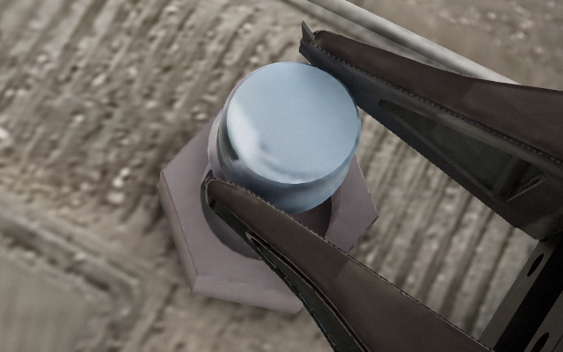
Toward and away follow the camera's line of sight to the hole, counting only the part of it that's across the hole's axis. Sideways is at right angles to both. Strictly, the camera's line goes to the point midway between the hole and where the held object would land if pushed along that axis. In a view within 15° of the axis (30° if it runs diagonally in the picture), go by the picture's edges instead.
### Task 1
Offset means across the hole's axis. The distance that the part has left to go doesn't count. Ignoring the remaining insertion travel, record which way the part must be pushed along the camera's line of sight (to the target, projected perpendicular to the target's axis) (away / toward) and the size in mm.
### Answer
Toward, 5 mm

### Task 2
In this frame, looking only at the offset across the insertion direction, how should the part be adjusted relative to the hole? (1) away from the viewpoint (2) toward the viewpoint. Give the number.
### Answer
2

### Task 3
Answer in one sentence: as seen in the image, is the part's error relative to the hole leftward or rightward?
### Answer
Its error is leftward.

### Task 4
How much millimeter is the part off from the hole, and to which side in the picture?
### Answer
3 mm to the left
